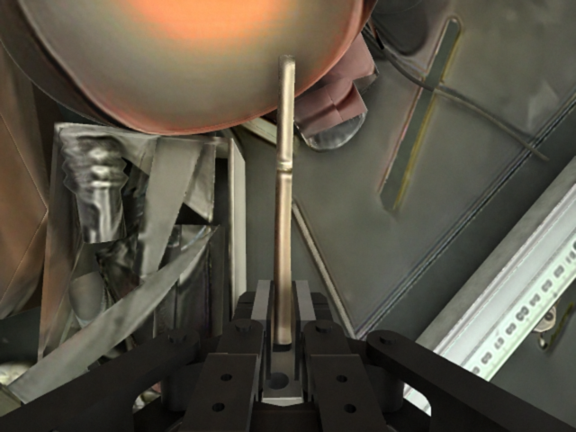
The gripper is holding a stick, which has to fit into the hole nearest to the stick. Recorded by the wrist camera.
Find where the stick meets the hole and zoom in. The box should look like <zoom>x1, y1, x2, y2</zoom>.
<zoom>230, 280, 330, 380</zoom>
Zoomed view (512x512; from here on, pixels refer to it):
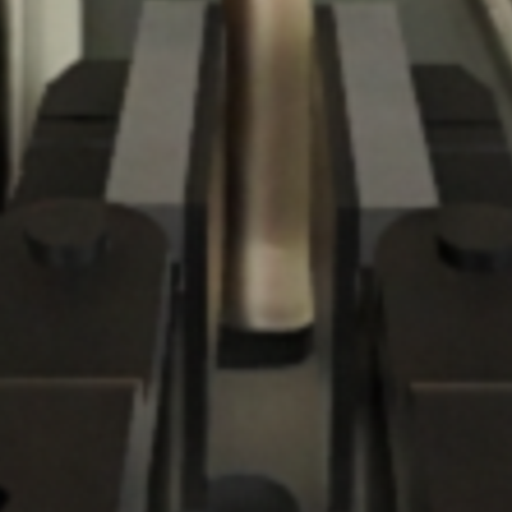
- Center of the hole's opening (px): [242, 334]
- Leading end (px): [265, 316]
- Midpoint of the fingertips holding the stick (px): [268, 150]
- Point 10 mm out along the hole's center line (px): [240, 230]
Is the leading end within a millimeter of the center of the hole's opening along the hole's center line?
Yes
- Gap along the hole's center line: 0.4 mm
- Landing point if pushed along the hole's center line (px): [265, 320]
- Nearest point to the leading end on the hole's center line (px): [242, 330]
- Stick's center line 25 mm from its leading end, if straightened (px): [261, 50]
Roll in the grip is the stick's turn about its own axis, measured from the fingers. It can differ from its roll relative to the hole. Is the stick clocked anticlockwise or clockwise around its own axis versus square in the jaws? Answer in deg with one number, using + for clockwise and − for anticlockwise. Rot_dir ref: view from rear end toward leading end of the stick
-1
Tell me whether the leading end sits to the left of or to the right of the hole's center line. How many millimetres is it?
Right, 1.9 mm
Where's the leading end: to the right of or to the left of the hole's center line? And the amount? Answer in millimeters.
Right, 1.9 mm
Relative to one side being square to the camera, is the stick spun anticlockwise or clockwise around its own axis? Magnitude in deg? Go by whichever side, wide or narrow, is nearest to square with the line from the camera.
Anticlockwise, 1 degree
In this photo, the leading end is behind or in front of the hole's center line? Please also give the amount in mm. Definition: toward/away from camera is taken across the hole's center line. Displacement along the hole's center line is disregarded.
Behind, 1.9 mm
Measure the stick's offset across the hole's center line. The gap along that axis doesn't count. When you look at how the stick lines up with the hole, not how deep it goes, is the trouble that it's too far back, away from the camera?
Yes
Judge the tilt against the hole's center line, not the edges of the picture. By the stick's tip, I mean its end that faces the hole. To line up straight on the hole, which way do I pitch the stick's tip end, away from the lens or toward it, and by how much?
Away from the lens, 2°
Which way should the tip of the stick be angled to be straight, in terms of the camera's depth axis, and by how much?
Away from the camera, 2°
